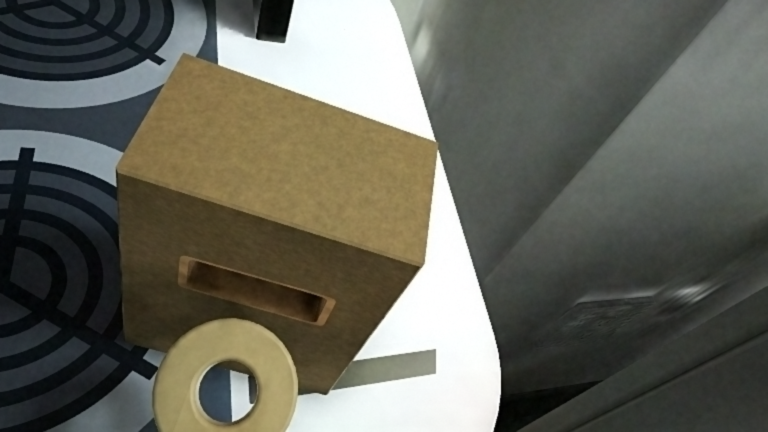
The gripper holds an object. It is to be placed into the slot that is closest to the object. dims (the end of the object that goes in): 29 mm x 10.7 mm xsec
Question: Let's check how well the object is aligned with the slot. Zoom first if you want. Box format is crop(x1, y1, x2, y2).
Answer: crop(100, 122, 410, 432)
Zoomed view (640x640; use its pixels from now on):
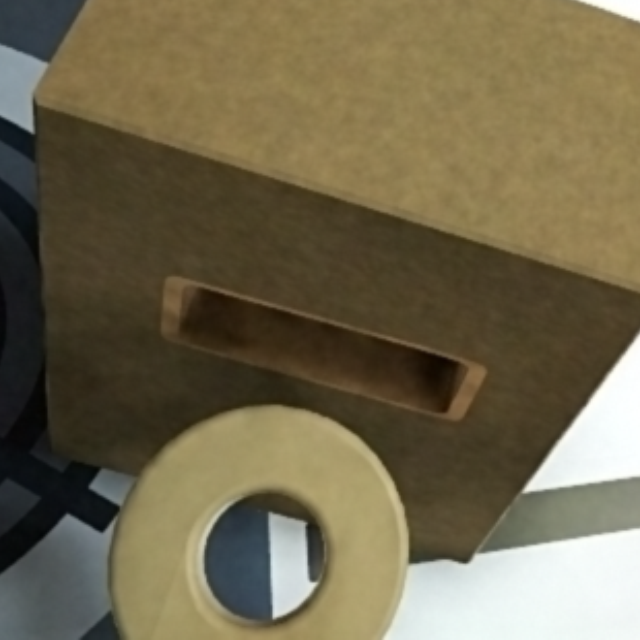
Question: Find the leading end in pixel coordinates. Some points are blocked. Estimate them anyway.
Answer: [305, 412]
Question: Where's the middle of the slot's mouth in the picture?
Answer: [321, 352]
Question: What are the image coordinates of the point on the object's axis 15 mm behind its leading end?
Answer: [260, 556]
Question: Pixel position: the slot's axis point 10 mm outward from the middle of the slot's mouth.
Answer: [295, 433]
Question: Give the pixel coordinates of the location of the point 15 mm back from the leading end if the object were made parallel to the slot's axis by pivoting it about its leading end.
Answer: [262, 547]
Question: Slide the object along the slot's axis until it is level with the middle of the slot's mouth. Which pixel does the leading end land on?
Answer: [326, 346]
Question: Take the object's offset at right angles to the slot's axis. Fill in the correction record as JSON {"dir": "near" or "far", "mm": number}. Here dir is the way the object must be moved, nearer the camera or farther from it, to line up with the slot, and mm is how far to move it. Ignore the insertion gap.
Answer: {"dir": "far", "mm": 1}
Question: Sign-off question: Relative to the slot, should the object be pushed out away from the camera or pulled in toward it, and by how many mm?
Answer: Out away from the camera, 1 mm
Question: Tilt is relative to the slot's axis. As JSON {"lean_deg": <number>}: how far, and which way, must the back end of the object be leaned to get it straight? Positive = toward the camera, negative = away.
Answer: {"lean_deg": 22}
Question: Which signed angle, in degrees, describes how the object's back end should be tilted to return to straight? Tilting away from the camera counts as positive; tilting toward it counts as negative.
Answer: -22°
